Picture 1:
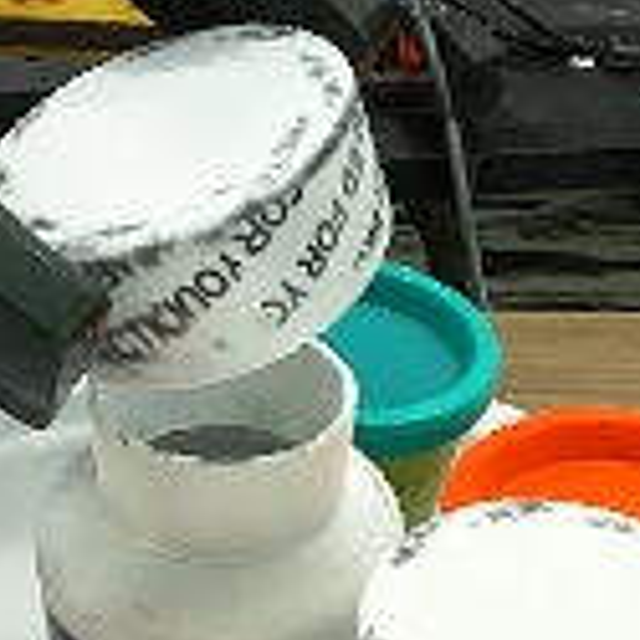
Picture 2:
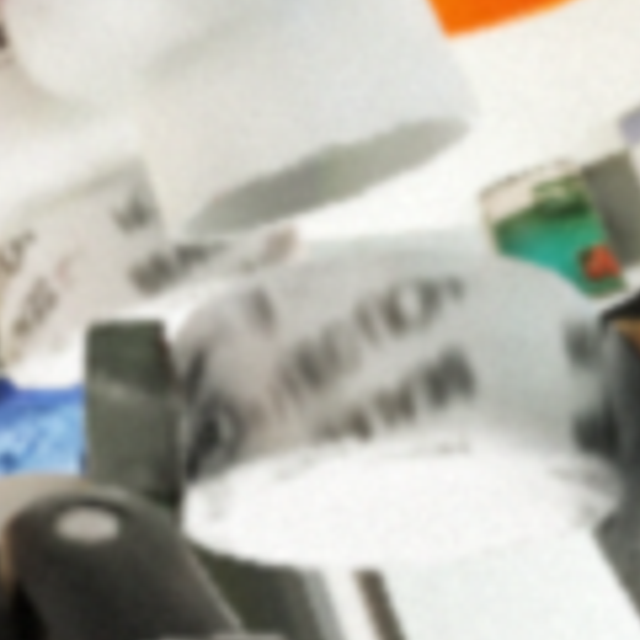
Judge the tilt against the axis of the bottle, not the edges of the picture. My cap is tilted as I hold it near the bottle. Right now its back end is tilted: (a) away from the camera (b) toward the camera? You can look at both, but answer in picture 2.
b
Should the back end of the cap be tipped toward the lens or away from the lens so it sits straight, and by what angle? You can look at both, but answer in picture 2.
Away from the lens, 16°
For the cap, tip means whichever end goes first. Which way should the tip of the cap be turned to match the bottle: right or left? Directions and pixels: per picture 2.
Left
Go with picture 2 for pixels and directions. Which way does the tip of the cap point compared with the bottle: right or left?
Right
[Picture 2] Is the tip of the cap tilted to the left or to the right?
The tip is tilted to the right.
